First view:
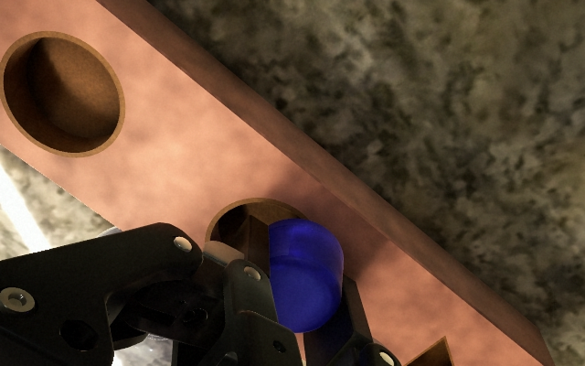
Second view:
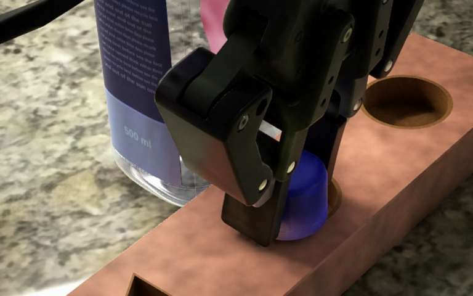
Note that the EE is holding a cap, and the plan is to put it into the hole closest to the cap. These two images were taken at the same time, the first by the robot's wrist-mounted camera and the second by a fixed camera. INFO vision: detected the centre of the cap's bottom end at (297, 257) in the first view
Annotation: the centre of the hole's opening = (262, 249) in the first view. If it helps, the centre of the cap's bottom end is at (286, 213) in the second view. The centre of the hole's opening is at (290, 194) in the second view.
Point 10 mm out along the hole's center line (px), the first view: (258, 267)
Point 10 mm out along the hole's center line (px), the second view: (290, 174)
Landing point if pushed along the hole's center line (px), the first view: (297, 256)

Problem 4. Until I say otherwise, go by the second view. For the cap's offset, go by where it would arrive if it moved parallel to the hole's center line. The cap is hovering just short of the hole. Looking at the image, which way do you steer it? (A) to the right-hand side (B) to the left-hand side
A

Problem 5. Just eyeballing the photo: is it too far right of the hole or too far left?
It's too far left.

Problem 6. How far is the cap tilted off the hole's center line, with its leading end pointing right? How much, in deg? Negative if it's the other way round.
1
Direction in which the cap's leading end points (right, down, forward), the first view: [0.10, -0.45, 0.89]
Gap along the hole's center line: 0.6 mm
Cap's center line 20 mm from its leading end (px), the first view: (290, 296)
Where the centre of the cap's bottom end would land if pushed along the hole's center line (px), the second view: (286, 214)
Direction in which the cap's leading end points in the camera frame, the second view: [0.03, 0.80, 0.61]
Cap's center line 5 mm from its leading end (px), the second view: (286, 203)

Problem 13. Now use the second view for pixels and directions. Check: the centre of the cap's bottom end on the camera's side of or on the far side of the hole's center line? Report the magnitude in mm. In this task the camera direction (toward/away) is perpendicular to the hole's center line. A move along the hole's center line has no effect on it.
Camera's side, 11.7 mm

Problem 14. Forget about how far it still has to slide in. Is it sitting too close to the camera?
Yes
